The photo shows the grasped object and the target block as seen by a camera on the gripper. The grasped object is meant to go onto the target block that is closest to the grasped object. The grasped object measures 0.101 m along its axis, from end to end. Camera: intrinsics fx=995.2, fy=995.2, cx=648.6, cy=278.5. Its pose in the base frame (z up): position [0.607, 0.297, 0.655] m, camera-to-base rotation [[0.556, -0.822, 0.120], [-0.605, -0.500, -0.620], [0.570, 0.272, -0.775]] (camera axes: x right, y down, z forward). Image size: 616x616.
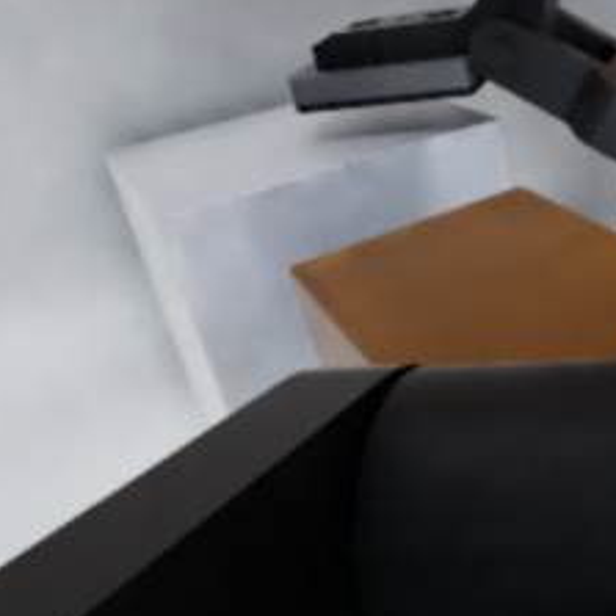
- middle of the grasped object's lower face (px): (453, 377)
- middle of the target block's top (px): (387, 319)
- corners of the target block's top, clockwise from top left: (154, 219), (502, 115), (558, 393), (268, 528)
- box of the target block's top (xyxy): [154, 115, 558, 528]
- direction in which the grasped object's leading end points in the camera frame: [-0.54, -0.29, 0.79]
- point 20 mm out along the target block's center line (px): (427, 353)
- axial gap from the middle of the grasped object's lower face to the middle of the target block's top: 41.6 mm
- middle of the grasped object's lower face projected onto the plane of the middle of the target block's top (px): (363, 301)

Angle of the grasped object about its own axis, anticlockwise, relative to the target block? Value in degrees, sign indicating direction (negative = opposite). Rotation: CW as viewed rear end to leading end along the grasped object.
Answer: +1

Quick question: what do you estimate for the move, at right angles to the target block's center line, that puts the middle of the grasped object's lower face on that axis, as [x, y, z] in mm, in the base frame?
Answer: [-0.5, -6.4, 0.0]

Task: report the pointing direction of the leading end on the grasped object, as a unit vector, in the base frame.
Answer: [0.03, -0.02, -1.00]

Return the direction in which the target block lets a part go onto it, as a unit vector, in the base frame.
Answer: [0.00, 0.00, -1.00]

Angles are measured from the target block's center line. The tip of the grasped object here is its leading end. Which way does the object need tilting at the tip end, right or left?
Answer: Left

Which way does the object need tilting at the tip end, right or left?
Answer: Left

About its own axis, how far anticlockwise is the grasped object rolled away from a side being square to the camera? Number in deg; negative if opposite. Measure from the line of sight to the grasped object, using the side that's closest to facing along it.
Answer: -26

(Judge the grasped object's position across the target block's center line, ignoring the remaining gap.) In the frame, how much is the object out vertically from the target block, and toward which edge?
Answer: 4.7 mm, toward the top edge

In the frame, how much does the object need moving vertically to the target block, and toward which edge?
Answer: 4.7 mm, toward the bottom edge

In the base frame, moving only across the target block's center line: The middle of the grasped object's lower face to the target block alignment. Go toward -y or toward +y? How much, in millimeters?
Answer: -y, 6.4 mm

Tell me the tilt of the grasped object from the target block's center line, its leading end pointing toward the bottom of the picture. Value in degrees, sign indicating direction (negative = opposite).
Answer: 0
